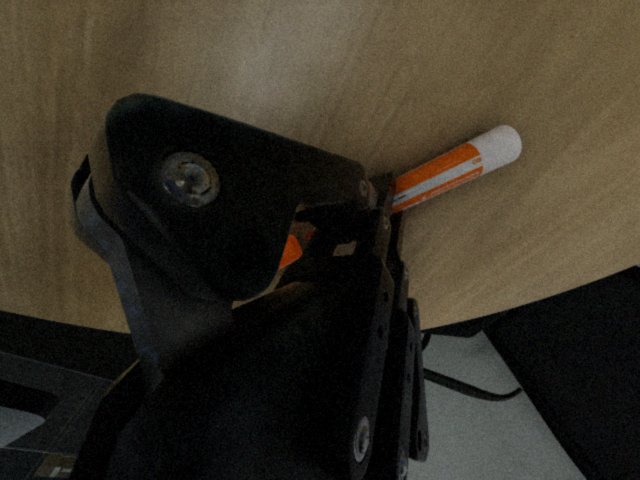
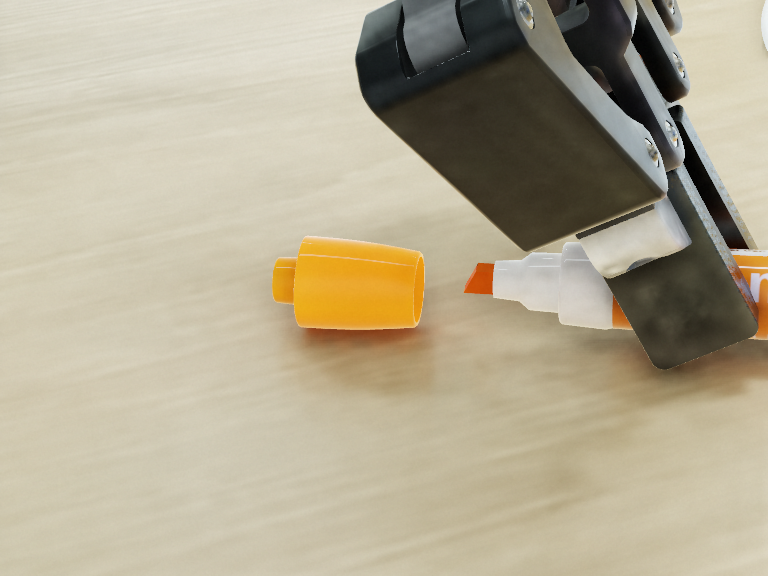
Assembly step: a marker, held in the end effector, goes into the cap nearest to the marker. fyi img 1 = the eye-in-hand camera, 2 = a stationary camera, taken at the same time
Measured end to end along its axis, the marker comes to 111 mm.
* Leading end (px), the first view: (306, 237)
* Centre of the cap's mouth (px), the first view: (296, 245)
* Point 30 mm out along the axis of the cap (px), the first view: (340, 224)
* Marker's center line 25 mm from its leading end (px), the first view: (345, 219)
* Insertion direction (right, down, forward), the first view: [-0.89, 0.42, 0.18]
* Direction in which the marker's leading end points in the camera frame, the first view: [-0.89, 0.42, 0.19]
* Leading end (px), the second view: (464, 281)
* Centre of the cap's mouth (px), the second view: (418, 289)
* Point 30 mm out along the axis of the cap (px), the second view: (571, 300)
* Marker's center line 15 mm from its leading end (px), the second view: (541, 286)
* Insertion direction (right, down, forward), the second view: [-0.98, -0.07, 0.17]
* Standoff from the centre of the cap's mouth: 8.7 mm
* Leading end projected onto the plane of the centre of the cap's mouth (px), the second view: (420, 278)
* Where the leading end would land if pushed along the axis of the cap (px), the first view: (294, 243)

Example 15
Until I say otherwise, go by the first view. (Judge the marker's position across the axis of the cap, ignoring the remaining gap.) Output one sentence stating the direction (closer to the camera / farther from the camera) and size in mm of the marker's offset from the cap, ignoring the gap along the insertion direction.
The marker is 2.1 mm closer to the camera.

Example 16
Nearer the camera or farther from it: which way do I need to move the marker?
Farther from it.

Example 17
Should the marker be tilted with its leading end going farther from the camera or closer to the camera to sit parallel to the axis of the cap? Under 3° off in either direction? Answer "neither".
neither

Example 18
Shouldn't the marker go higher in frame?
No

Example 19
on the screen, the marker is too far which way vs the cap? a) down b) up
b
